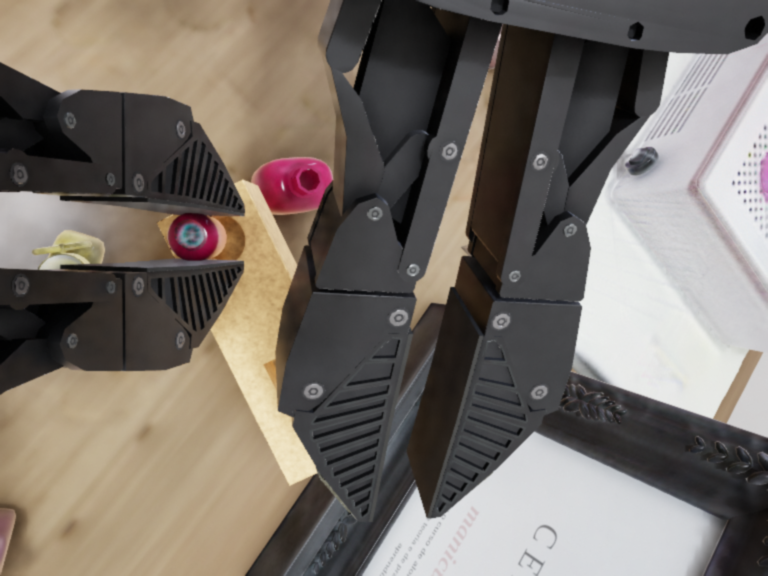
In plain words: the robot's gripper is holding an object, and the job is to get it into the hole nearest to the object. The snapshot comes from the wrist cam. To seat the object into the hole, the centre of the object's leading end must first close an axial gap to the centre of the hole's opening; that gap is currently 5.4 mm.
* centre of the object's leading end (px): (204, 237)
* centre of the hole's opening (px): (220, 240)
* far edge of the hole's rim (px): (195, 239)
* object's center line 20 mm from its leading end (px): (197, 237)
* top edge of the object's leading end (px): (204, 215)
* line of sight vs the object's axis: 6 degrees
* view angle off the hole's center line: 18 degrees
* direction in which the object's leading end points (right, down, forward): [-0.20, -0.08, 0.98]
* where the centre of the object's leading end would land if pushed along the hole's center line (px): (208, 237)
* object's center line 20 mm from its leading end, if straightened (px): (185, 236)

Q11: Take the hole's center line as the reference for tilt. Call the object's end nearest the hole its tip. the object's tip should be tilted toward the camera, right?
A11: yes

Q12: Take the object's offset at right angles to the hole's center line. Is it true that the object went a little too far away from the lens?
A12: Yes
